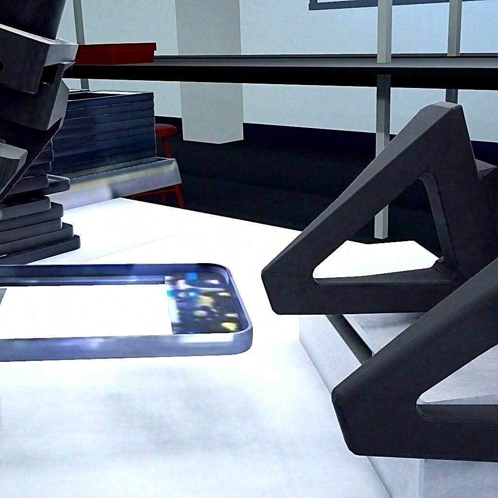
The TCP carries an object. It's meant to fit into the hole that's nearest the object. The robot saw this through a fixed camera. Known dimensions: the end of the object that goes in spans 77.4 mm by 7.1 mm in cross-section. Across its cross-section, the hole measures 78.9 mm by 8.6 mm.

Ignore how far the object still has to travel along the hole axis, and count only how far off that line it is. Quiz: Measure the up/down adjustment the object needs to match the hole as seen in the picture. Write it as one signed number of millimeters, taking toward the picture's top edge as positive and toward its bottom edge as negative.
-9 mm
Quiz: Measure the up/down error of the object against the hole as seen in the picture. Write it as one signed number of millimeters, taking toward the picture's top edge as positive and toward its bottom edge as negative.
+9 mm
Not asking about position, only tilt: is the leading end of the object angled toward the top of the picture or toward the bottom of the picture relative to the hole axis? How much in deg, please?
down, 4°
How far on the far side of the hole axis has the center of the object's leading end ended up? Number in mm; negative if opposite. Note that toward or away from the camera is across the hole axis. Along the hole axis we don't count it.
8
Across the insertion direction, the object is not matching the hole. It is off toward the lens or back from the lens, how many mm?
Back from the lens, 8 mm.
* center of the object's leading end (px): [240, 302]
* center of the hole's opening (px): [335, 317]
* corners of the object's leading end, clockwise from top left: [228, 265], [255, 328], [254, 349], [228, 281]
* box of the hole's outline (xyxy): [308, 272, 372, 378]
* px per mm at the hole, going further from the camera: 0.7
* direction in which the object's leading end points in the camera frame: [0.99, -0.01, 0.15]
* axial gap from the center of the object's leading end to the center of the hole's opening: 32 mm
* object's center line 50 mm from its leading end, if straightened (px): [98, 315]
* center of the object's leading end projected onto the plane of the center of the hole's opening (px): [327, 294]
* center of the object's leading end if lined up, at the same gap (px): [245, 326]
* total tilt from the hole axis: 4°
